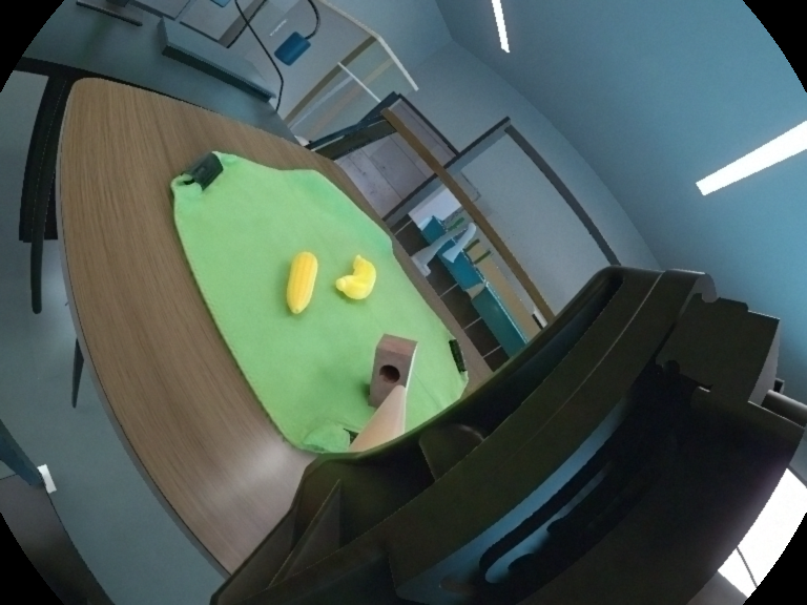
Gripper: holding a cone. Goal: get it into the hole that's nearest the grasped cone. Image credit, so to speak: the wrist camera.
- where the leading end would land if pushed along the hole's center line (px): [408, 365]
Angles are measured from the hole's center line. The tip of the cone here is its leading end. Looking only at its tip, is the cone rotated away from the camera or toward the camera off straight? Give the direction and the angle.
Toward the camera, 16°
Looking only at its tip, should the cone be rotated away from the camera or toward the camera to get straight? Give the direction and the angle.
Away from the camera, 16°
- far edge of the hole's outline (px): [386, 382]
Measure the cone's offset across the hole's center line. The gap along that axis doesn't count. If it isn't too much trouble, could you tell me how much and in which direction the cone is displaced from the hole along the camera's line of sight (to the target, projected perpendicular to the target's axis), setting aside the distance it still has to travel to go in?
10 mm toward the camera
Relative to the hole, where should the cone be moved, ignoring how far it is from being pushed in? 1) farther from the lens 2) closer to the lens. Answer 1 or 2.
1
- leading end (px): [401, 386]
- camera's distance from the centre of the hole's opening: 18.1 cm
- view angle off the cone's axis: 52°
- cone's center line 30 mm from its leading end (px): [382, 436]
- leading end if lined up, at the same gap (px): [379, 395]
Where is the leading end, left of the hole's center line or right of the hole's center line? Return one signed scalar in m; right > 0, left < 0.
0.008
